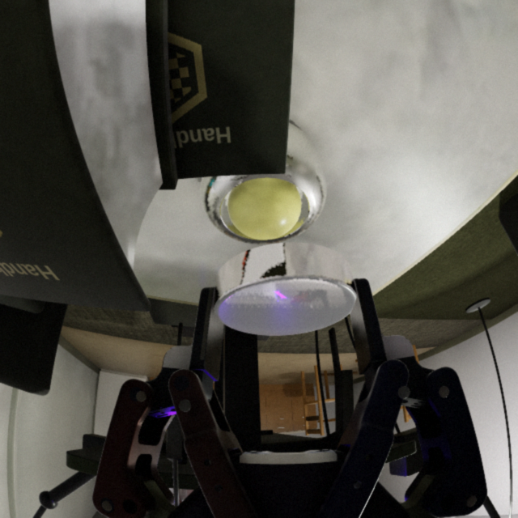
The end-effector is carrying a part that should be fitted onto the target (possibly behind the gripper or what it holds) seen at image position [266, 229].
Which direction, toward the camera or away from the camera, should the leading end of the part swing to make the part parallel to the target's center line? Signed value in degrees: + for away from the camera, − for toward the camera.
0
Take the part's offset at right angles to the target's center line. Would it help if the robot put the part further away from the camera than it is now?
No
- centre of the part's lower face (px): (284, 284)
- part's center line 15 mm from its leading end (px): (286, 314)
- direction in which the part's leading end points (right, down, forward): [-0.03, -0.82, 0.57]
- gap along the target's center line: 32.2 mm
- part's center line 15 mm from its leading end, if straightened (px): (286, 314)
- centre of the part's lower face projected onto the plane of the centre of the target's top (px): (278, 231)
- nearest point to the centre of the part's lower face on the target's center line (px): (269, 283)
